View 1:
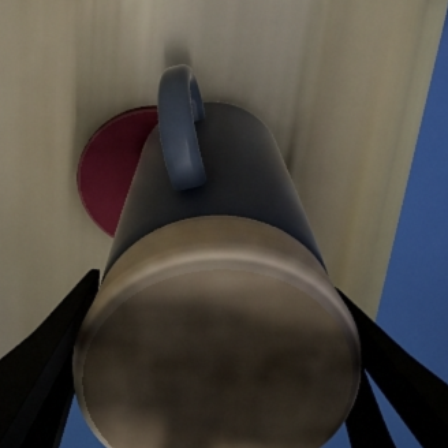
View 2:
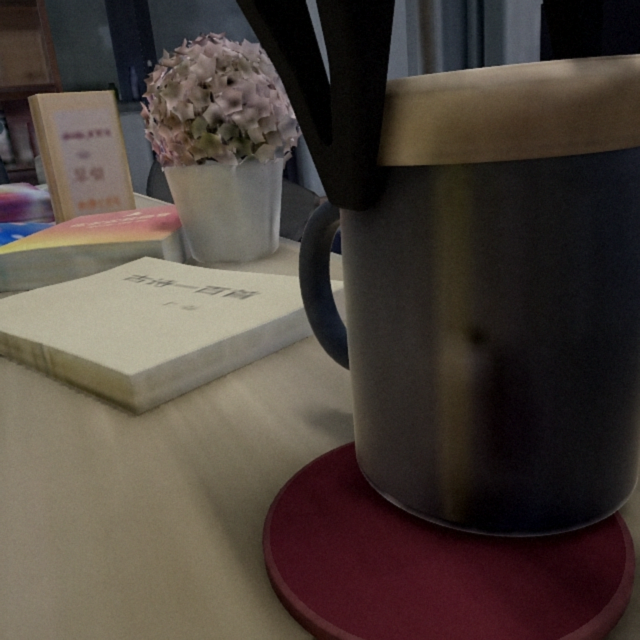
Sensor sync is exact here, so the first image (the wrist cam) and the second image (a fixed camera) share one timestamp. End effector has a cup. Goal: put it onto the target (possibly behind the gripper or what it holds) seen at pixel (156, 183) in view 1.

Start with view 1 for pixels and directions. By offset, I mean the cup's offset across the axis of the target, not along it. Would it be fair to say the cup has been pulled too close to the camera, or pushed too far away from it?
pulled

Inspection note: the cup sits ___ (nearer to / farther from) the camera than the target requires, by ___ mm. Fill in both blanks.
Nearer to, 14 mm

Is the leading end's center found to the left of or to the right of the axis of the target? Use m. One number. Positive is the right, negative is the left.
0.030

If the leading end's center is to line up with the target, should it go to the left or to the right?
Left
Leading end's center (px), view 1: [210, 167]
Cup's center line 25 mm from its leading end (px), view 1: [211, 195]
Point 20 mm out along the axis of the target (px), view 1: [152, 206]
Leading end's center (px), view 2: [488, 450]
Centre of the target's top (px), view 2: [437, 514]
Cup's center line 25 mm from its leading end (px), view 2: [488, 375]
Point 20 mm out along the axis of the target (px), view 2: [435, 447]
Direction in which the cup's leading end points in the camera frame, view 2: [0.09, 0.95, 0.31]
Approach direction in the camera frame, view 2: [0.09, 0.95, 0.31]
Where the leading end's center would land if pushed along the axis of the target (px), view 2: [488, 456]
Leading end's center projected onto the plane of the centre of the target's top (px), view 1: [210, 165]

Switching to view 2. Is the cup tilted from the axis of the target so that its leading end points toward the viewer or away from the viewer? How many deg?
0.0°

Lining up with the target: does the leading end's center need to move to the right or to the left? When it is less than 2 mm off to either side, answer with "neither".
Left

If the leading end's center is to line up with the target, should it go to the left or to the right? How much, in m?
0.014 m left
